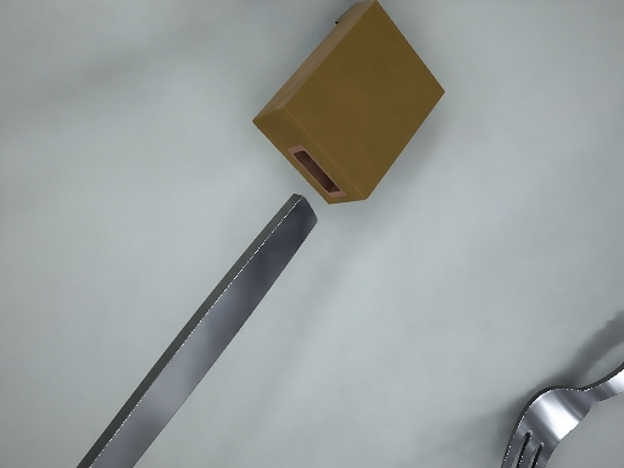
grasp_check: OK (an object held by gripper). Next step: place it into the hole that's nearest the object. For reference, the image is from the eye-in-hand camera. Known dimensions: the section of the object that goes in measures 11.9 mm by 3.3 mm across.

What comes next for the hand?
Roll the object 24 deg counterclockwise, as seen from its back end. Move the object 3.4 mm left and 6.0 mm to the far side. Then slide it straight in.
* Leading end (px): (306, 206)
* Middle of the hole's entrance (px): (316, 172)
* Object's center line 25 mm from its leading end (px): (246, 283)
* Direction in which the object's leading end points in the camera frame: [0.56, -0.74, 0.37]
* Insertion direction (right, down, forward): [0.56, -0.75, 0.36]
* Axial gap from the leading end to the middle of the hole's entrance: 12.0 mm
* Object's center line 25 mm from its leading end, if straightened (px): (246, 284)
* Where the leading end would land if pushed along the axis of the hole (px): (333, 172)
